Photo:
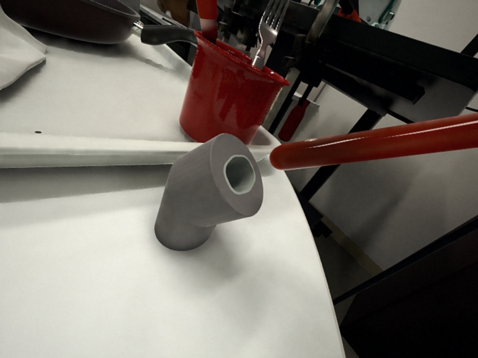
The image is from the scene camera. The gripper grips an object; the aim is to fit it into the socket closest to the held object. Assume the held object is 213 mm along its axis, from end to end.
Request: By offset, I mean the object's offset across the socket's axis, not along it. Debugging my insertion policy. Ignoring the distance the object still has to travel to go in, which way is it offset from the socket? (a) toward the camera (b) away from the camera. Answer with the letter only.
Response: b

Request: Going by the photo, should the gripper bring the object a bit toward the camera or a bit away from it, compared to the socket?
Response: A bit toward the camera, 2.0 mm.

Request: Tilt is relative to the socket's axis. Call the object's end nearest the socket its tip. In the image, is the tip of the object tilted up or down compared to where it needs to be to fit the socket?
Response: up

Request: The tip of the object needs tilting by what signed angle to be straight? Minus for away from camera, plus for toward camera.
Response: -5°

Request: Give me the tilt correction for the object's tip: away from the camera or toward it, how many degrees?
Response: Away from the camera, 5°

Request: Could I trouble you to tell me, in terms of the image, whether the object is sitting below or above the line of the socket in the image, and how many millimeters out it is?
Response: Above, 1.3 mm
